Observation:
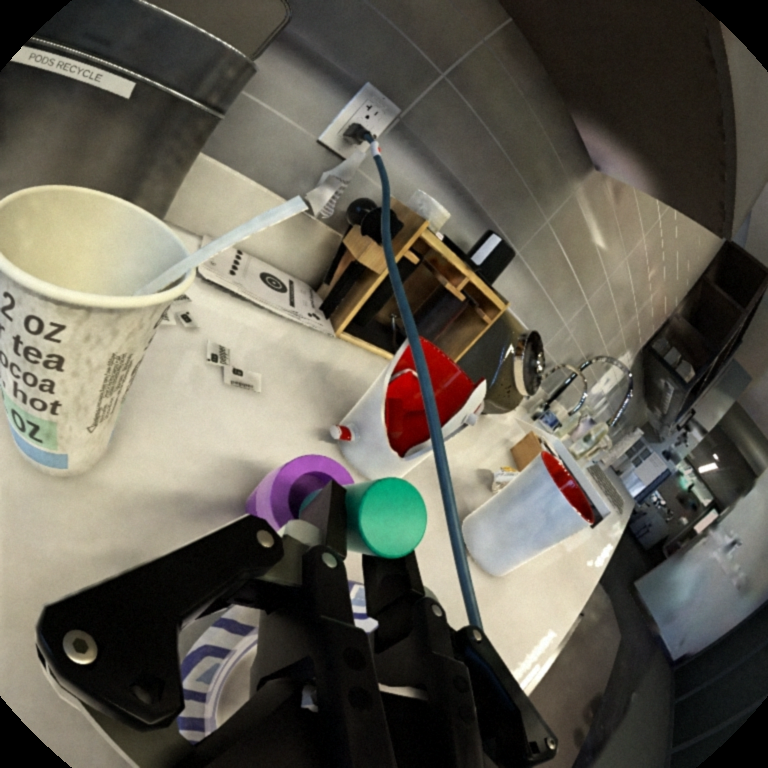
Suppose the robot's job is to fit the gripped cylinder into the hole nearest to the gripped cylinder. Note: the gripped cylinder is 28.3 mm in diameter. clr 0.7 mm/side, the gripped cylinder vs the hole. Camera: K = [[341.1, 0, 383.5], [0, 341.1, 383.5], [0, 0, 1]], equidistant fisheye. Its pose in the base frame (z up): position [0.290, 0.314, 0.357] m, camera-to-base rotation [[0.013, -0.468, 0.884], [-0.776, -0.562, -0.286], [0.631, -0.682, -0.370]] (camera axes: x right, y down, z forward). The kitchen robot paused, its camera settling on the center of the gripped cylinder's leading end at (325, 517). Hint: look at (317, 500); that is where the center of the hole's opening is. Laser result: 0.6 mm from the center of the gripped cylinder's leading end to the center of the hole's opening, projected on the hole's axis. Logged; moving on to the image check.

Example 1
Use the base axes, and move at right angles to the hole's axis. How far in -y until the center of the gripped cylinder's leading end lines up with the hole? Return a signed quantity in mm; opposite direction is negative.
-7.1

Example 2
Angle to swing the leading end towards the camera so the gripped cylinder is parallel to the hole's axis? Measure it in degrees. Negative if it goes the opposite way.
0

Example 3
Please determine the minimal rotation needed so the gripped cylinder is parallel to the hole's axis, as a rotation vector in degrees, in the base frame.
[-1, 1, 0]

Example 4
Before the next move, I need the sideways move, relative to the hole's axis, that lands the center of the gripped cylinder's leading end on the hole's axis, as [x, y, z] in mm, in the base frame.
[4.6, 7.1, 2.7]

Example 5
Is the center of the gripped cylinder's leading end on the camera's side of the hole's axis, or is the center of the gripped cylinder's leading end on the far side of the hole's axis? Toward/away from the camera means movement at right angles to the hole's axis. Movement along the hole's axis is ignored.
Far side

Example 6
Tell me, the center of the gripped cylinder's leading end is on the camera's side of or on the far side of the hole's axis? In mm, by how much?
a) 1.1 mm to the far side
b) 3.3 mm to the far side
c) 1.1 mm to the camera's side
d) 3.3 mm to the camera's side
b

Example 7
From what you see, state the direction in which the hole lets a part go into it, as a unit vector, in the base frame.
[0.51, -0.01, -0.86]

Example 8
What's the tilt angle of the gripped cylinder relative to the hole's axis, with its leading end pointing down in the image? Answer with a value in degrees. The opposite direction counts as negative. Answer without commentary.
-1

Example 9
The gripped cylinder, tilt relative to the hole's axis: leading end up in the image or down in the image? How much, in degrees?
1 degree up

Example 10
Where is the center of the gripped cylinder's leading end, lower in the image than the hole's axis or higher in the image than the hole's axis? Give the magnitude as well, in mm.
8.3 mm lower
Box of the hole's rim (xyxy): [288, 471, 344, 530]
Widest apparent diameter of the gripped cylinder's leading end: 57 px
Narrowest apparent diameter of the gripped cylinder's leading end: 53 px
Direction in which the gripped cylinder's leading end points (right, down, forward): [-0.53, 0.33, 0.78]
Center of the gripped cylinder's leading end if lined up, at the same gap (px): (317, 500)
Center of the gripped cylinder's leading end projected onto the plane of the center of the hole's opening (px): (325, 517)
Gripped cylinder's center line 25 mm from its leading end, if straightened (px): (348, 516)
